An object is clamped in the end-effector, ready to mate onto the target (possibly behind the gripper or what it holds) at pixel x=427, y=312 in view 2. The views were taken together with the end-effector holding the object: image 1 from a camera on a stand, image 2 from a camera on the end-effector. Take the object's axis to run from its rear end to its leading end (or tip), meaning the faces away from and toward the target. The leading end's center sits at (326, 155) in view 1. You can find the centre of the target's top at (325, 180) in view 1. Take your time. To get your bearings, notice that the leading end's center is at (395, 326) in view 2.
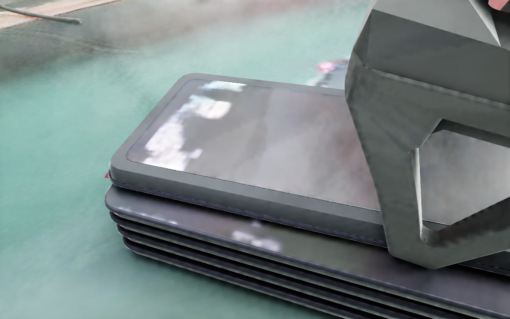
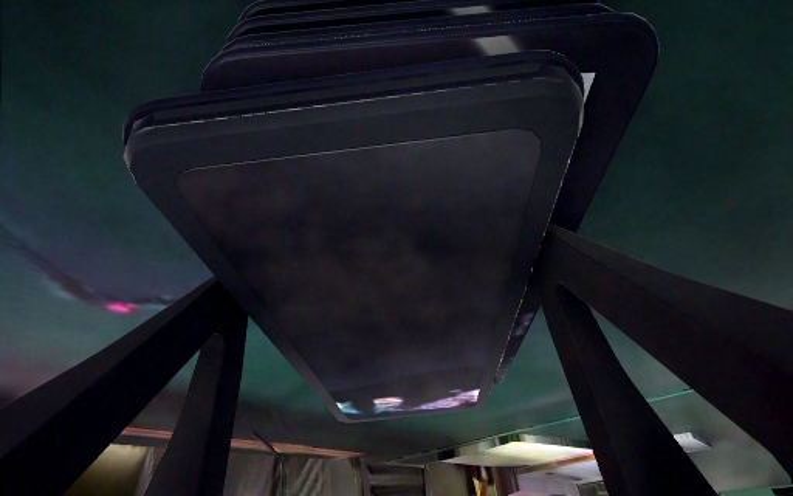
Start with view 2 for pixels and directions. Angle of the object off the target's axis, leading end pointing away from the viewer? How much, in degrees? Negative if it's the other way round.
0

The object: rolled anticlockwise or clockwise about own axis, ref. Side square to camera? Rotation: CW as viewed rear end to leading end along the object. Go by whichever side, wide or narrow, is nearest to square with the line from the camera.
anticlockwise

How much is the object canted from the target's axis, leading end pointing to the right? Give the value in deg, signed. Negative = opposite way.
-1

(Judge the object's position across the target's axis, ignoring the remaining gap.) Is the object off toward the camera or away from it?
away

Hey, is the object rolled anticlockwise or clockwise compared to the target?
anticlockwise

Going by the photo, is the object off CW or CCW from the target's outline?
It's off 2° CCW.

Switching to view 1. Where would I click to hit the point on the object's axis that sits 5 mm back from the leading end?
(326, 146)

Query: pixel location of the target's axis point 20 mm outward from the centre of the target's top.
(326, 140)

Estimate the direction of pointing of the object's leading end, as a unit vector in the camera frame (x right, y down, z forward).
[0.10, 0.73, 0.68]

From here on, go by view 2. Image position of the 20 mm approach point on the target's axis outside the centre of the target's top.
(434, 372)

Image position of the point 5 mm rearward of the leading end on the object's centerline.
(396, 340)

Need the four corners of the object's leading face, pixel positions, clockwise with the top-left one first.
(96, 102), (597, 37), (485, 393), (337, 409)

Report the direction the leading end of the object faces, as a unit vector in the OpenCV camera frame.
[-0.07, -0.77, 0.63]

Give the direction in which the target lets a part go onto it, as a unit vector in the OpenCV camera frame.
[-0.05, -0.78, 0.62]

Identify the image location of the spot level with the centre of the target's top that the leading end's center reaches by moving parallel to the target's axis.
(395, 318)

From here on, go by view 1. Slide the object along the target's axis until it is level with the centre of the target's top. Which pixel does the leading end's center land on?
(325, 160)
